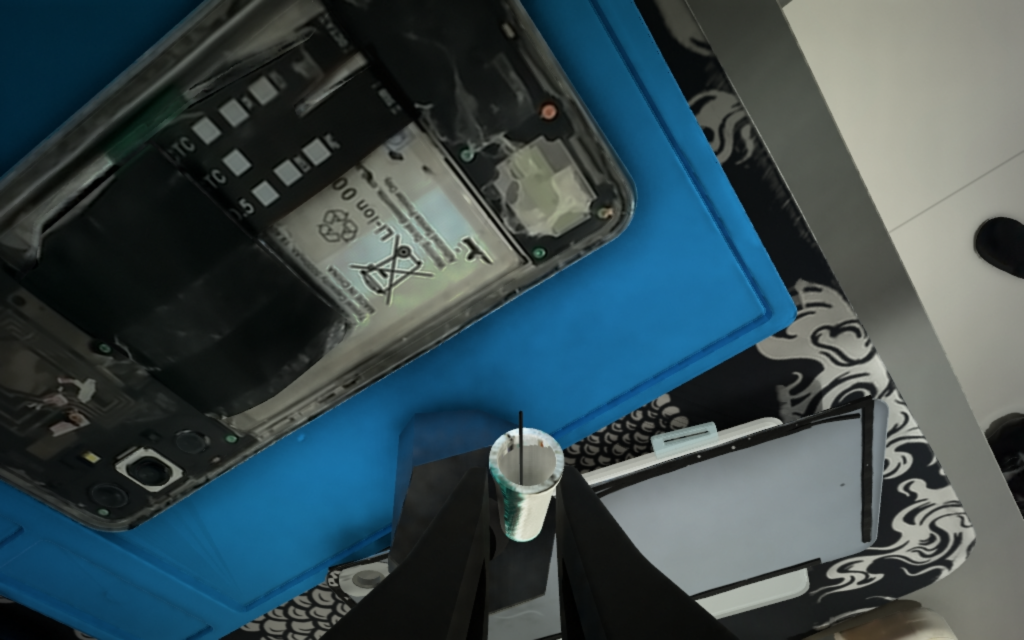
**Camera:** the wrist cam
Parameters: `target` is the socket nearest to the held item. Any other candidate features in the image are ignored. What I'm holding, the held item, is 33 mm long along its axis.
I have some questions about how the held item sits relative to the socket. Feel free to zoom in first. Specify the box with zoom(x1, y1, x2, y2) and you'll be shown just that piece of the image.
zoom(390, 410, 620, 640)
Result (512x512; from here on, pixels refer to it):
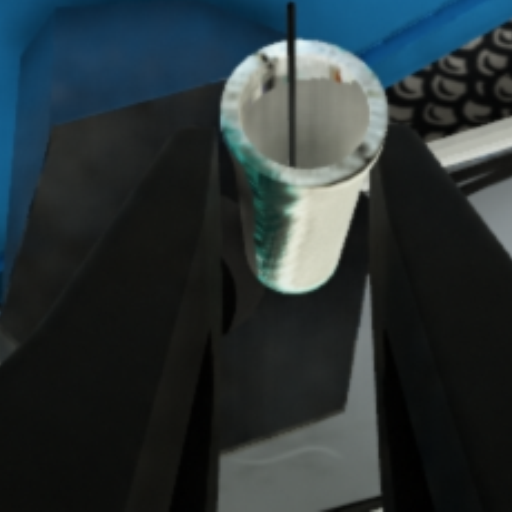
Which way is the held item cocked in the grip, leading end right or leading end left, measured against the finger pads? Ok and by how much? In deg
Left, 2°
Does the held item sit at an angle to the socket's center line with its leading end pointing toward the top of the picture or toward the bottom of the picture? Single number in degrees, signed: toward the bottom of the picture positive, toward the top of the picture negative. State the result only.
+16
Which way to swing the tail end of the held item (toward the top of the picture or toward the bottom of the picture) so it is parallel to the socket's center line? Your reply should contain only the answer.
Down
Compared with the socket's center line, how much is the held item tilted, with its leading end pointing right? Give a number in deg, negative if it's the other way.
+8
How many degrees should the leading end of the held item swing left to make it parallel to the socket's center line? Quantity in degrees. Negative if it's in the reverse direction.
+8
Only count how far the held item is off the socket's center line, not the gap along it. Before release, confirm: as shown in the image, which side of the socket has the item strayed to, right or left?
Right
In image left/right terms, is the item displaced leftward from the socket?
No
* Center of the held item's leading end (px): [292, 252]
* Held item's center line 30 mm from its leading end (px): [307, 40]
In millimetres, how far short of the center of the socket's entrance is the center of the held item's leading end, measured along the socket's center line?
Hard to tell from nearly end-on: probably 3 to 17 mm. A side view would settle it.
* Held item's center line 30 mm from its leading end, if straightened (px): [375, 166]
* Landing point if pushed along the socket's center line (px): [278, 267]
